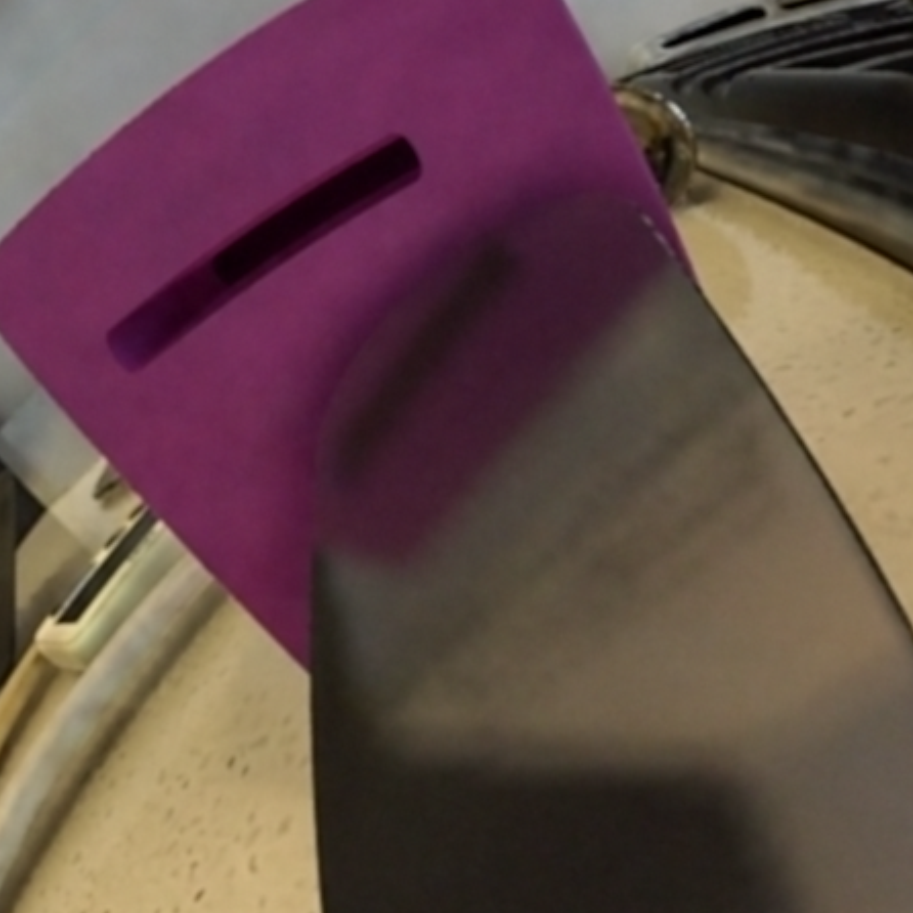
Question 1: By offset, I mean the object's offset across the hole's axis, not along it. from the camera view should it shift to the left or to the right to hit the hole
to the left
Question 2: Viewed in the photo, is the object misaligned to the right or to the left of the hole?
Right
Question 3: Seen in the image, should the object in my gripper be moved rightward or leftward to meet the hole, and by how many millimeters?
Leftward, 17 mm
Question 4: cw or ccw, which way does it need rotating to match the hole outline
cw
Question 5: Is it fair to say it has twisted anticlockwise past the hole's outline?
Yes
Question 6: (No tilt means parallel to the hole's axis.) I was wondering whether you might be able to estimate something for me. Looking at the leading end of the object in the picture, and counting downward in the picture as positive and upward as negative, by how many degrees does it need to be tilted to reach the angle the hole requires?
+15°
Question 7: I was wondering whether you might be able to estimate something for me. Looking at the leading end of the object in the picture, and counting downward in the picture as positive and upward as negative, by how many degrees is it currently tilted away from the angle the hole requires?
-15°
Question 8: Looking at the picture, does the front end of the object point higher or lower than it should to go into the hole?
higher
